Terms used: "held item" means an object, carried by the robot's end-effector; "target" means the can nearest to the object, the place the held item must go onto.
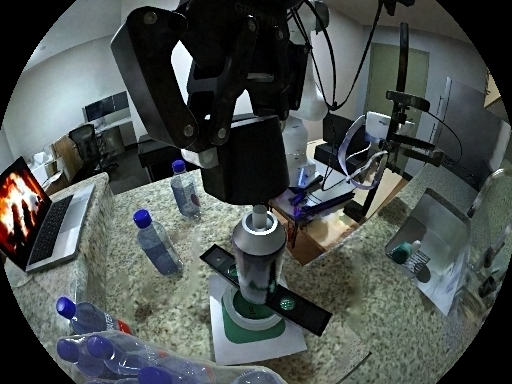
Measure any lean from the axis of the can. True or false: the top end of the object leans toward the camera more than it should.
False
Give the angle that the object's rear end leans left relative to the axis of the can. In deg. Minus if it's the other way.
+12.1
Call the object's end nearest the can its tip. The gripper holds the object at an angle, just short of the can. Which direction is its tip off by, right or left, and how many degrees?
Right, 12.1 degrees
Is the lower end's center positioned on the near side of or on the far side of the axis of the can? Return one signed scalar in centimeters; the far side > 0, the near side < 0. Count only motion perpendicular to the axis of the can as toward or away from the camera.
+0.28
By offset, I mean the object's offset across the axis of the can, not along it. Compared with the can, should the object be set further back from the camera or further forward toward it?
Further forward
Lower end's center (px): (255, 187)
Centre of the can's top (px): (259, 208)
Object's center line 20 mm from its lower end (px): (249, 161)
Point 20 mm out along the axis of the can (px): (260, 188)
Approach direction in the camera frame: [0.00, 0.80, 0.60]
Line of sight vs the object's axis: 65.8 degrees
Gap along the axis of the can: 1.91 cm
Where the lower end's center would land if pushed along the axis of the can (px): (255, 206)
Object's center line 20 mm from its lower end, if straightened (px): (255, 162)
